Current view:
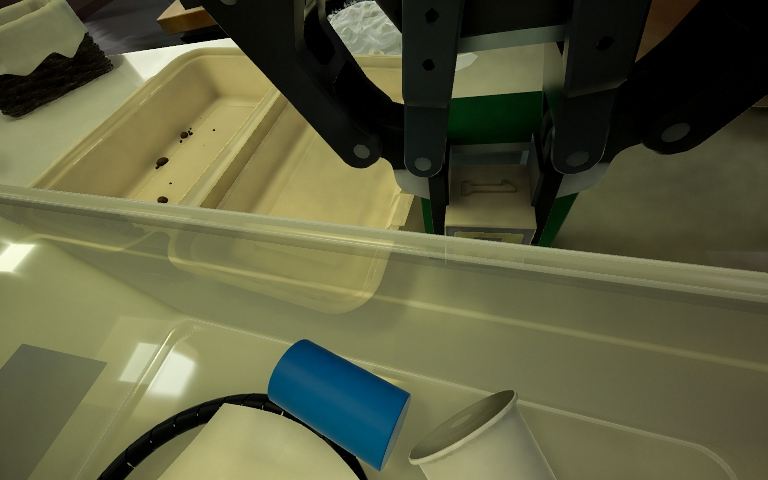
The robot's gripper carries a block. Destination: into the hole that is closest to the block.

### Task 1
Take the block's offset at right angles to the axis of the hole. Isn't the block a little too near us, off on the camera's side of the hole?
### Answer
No

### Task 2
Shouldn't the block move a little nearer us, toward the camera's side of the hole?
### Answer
Yes

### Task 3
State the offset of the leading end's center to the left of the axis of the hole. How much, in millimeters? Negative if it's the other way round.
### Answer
0

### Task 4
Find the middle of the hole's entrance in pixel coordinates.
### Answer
(485, 182)

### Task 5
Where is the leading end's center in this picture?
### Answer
(484, 190)

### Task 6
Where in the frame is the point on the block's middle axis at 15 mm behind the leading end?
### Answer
(484, 218)

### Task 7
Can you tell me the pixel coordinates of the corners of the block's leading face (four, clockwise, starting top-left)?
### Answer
(449, 164), (529, 163), (515, 212), (449, 211)

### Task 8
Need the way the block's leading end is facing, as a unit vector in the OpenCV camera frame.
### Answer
[0.18, -0.83, 0.53]

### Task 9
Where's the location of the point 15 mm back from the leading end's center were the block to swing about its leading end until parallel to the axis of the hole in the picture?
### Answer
(484, 218)

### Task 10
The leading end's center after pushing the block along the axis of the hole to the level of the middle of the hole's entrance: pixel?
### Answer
(484, 184)
